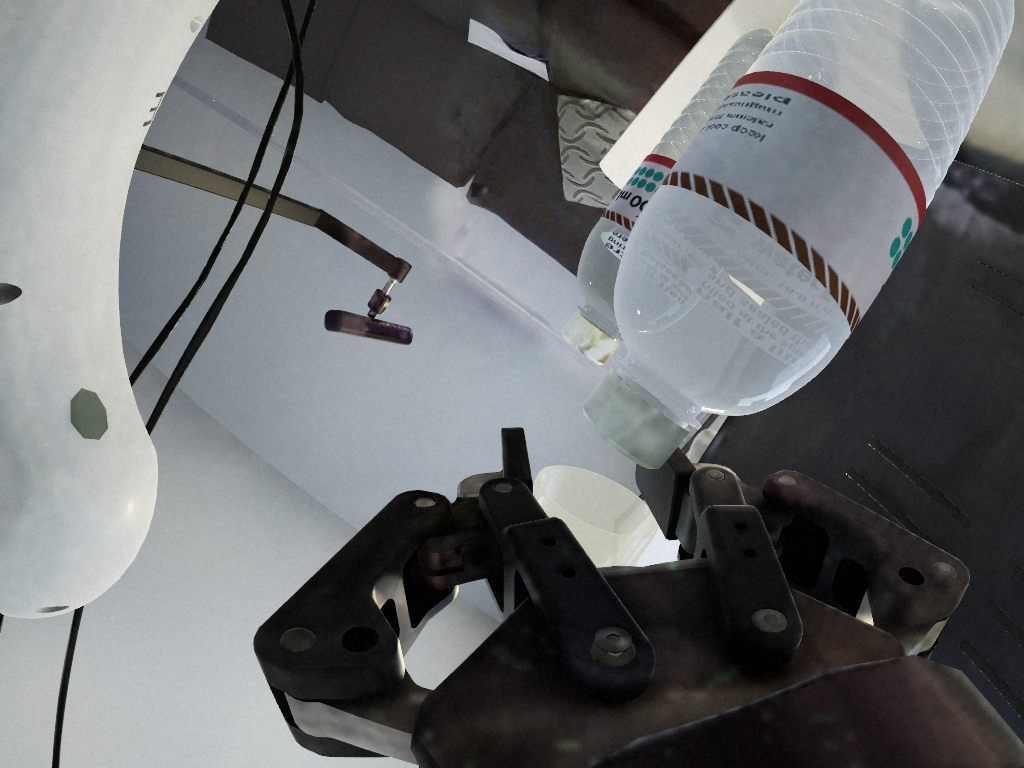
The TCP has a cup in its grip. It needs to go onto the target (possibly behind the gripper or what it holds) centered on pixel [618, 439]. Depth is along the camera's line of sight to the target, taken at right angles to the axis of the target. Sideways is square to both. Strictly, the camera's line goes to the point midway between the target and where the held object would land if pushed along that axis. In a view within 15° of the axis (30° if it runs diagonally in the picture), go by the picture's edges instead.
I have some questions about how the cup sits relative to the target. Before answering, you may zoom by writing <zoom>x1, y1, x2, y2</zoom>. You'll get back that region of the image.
<zoom>490, 370, 720, 600</zoom>
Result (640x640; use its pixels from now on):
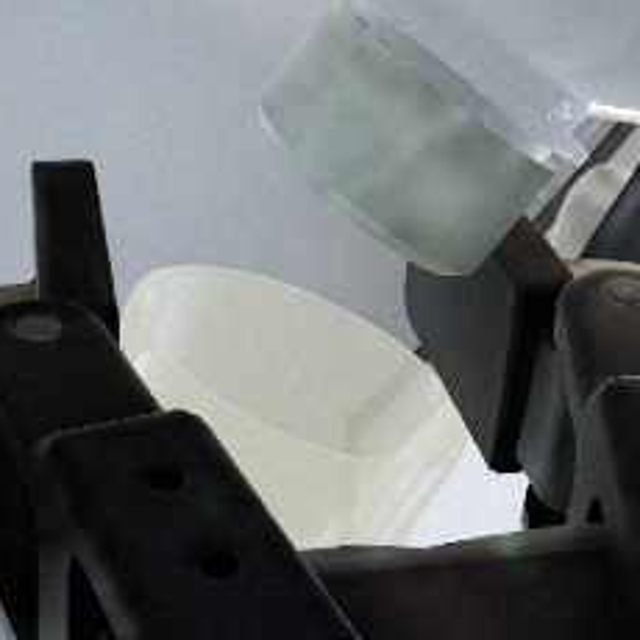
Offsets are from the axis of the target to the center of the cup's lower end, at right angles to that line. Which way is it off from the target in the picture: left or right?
Right
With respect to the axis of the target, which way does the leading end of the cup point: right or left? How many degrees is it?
13.9° left
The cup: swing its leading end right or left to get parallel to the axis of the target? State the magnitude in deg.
13.9° right
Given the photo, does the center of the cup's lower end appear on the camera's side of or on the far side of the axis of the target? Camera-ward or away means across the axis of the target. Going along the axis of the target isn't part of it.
Far side
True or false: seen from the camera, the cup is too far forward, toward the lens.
False
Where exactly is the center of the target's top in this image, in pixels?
x=358, y=193
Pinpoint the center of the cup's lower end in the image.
x=304, y=358
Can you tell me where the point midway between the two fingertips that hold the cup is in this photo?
x=248, y=233
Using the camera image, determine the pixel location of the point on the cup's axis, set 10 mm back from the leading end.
x=266, y=434
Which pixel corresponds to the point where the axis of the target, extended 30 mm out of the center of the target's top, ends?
x=172, y=414
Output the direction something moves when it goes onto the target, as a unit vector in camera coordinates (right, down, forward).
[0.58, -0.78, -0.23]
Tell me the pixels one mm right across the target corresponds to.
10.3
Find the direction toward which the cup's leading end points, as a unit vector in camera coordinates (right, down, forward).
[0.35, -0.90, -0.26]
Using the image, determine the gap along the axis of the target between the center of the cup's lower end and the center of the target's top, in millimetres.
19
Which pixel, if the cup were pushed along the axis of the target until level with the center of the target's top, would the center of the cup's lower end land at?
x=419, y=222
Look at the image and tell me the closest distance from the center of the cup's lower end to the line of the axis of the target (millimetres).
11
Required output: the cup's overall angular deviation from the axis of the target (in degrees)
15.1
